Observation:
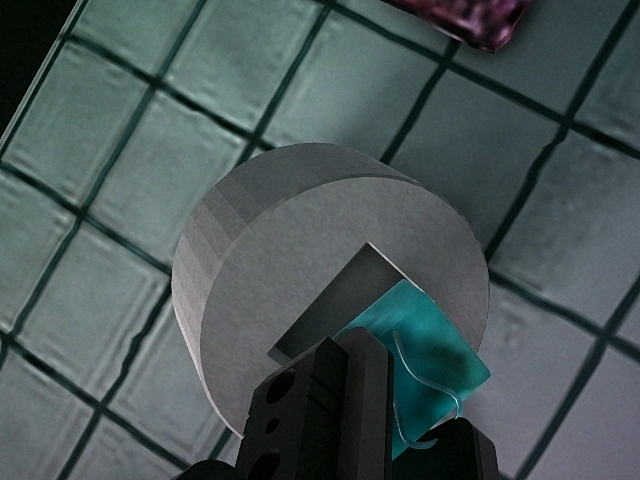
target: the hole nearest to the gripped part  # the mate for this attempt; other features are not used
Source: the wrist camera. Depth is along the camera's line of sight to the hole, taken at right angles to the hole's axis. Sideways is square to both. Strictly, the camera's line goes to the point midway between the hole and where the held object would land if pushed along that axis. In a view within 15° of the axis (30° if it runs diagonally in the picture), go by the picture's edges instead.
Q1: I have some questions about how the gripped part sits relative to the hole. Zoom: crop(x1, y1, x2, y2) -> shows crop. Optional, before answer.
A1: crop(170, 160, 490, 480)
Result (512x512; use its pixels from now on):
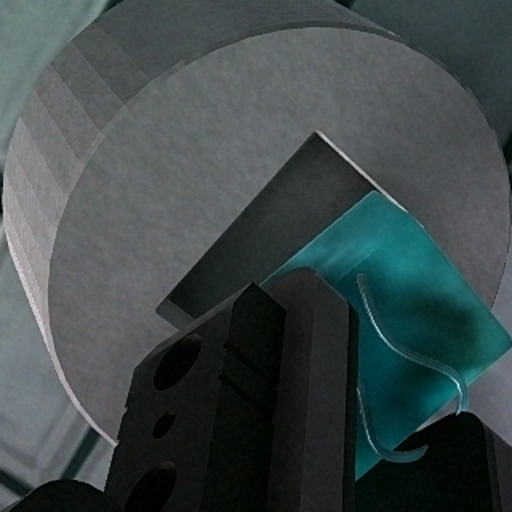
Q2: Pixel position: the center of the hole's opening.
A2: (294, 268)
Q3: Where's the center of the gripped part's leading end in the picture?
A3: (330, 311)
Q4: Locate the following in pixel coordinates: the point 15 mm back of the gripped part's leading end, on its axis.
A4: (369, 355)
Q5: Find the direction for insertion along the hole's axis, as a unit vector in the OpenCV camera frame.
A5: [-0.34, -0.31, 0.89]
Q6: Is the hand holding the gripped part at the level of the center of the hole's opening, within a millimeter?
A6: No
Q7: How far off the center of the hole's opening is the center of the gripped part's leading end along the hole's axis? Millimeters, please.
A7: 9.5 mm
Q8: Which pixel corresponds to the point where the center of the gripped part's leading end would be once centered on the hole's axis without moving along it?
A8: (322, 300)
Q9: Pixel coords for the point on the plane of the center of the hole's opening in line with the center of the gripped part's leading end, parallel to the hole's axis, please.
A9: (301, 279)
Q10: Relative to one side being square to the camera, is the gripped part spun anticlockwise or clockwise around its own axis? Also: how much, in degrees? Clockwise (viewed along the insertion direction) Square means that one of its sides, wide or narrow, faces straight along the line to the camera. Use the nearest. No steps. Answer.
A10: Clockwise, 3°
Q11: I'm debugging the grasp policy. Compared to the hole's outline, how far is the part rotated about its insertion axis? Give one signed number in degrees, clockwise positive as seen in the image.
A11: 10°
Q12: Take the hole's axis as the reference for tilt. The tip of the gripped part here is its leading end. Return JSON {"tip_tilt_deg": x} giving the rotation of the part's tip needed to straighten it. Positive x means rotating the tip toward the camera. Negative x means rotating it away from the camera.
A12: {"tip_tilt_deg": 10}
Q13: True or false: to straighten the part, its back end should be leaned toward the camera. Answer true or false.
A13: false
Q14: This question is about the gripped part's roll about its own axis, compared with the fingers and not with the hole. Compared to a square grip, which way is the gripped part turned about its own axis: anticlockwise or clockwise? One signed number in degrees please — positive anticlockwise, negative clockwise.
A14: -9
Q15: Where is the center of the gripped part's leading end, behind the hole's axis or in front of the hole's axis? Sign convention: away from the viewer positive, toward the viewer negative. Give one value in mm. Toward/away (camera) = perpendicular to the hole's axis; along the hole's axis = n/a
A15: 2.2
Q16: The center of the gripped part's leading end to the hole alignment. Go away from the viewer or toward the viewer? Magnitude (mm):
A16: Toward, 2.2 mm
